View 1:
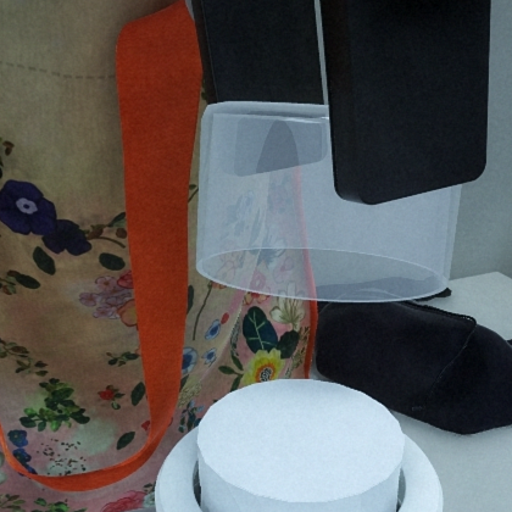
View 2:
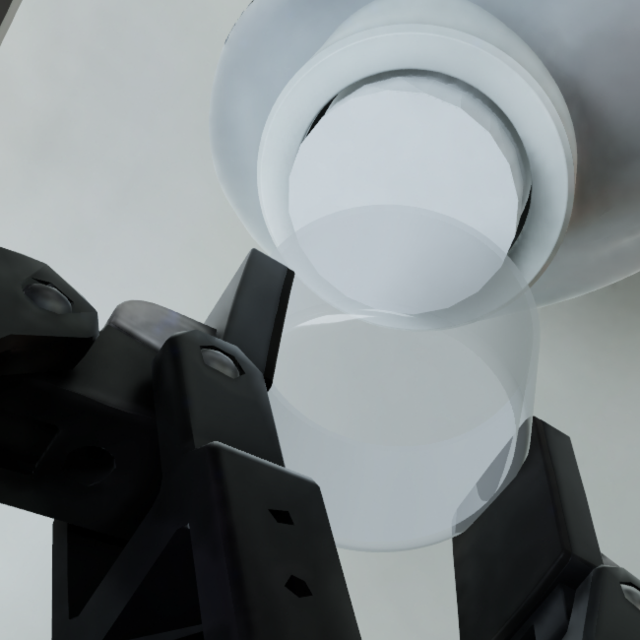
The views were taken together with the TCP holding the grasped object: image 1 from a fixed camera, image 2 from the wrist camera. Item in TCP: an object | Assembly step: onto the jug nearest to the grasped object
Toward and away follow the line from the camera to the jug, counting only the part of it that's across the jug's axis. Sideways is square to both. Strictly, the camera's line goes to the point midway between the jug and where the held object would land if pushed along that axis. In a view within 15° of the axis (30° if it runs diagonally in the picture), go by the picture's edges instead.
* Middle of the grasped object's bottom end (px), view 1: (321, 271)
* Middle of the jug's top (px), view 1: (301, 430)
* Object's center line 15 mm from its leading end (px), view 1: (328, 185)
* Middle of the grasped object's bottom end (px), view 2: (392, 334)
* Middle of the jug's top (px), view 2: (401, 206)
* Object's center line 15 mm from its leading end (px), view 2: (380, 391)
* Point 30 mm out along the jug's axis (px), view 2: (365, 266)
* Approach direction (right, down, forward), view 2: [0.16, -0.40, 0.90]
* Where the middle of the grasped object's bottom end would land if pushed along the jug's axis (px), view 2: (421, 272)
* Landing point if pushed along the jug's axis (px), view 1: (313, 397)
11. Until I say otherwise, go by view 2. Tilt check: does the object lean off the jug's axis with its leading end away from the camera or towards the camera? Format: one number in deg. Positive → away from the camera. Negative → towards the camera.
-7
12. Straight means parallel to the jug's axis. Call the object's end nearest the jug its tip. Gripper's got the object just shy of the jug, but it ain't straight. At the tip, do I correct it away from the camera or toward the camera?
Away
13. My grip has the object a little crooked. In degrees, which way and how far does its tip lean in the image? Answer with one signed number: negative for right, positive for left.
8°
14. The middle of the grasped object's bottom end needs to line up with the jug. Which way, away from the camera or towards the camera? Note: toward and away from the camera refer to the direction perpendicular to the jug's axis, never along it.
Towards
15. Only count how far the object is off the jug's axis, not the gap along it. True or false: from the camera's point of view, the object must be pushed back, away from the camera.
False
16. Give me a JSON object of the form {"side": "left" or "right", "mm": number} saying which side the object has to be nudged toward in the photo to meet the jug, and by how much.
{"side": "left", "mm": 8.4}
